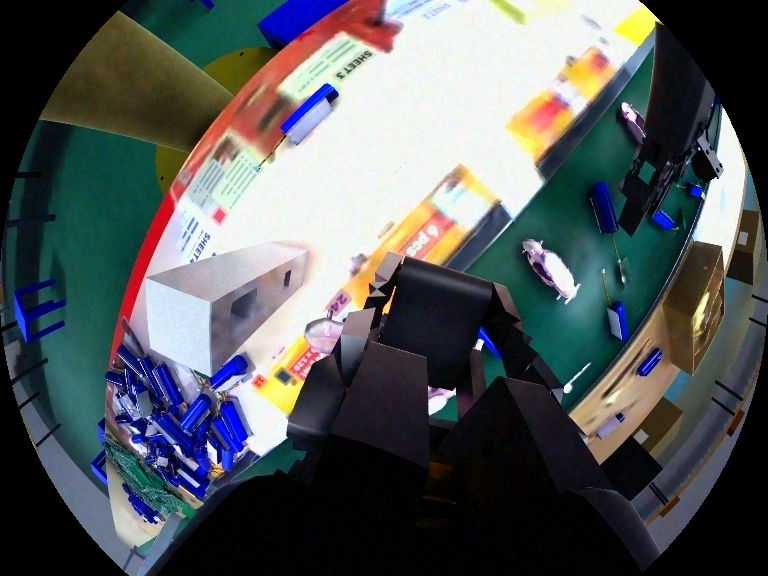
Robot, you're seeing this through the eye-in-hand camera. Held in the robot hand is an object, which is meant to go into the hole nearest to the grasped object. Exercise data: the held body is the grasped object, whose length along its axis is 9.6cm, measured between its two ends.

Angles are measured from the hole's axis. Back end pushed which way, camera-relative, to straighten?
Toward the camera.

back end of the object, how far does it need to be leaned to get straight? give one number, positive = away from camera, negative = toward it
-6.5°

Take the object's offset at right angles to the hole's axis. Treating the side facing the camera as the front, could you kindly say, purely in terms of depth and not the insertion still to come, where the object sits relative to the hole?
In front of it

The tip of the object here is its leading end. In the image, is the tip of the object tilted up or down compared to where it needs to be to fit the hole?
down
